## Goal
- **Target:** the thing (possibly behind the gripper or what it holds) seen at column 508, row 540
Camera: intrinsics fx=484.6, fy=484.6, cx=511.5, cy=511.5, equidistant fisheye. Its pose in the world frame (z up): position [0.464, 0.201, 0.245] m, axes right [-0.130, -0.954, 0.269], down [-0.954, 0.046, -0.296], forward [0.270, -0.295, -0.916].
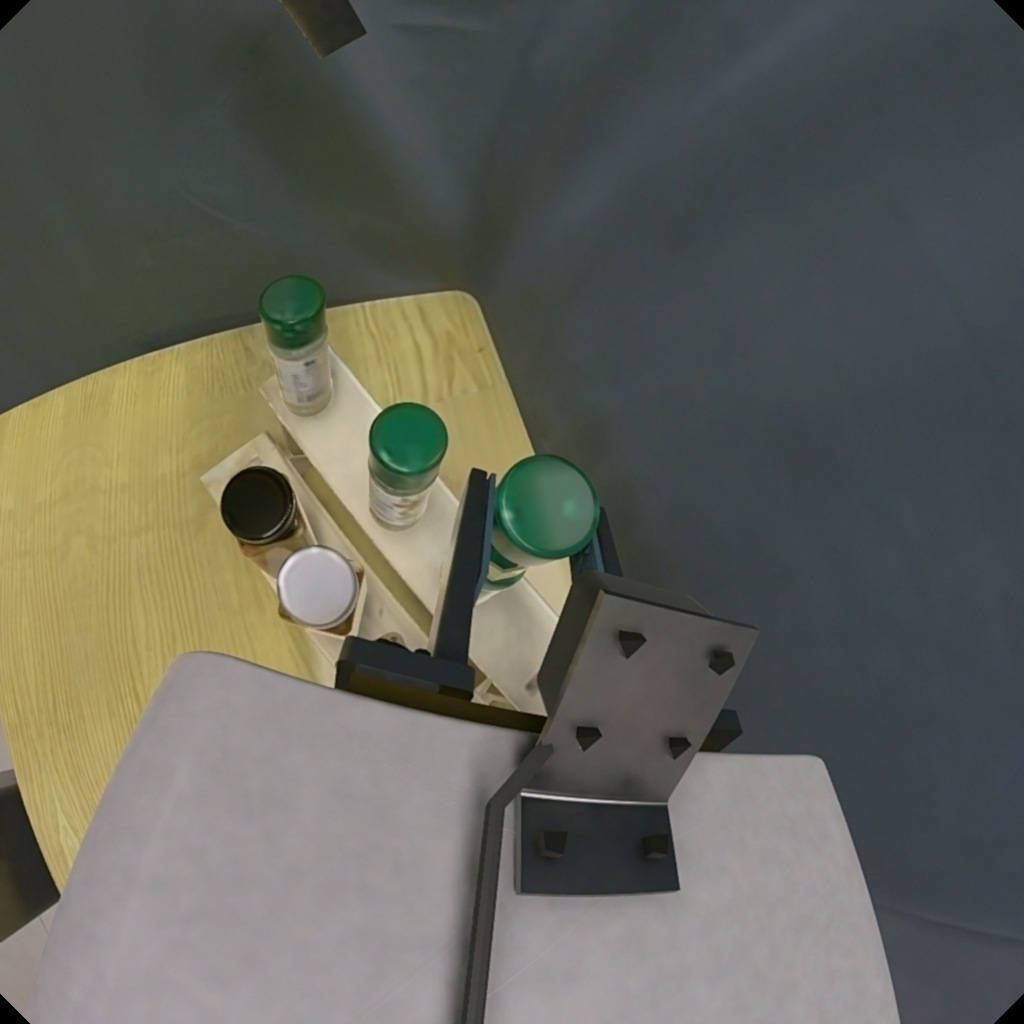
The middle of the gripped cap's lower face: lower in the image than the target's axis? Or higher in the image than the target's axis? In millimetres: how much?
0.0 mm

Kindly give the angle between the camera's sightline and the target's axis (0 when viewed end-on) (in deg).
21

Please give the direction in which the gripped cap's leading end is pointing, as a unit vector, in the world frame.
[0.07, -0.02, -1.00]

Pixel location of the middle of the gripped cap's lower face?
[530, 519]

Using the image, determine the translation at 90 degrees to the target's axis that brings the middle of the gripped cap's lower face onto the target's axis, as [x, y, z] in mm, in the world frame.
[0.0, 0.0, 0.0]

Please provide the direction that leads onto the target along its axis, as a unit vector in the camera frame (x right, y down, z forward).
[-0.27, 0.30, 0.92]

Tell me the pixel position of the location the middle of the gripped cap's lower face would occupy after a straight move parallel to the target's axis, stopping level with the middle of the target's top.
[508, 540]

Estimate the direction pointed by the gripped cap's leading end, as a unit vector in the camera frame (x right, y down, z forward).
[-0.26, 0.23, 0.94]

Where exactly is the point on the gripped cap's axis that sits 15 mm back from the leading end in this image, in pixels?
[543, 510]

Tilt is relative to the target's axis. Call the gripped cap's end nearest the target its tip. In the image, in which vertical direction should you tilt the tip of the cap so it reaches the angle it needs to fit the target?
Down

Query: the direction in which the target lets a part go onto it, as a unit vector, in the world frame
[0.00, 0.00, -1.00]

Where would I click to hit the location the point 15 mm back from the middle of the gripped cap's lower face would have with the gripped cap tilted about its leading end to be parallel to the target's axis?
[544, 506]

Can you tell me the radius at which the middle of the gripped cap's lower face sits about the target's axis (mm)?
0.0
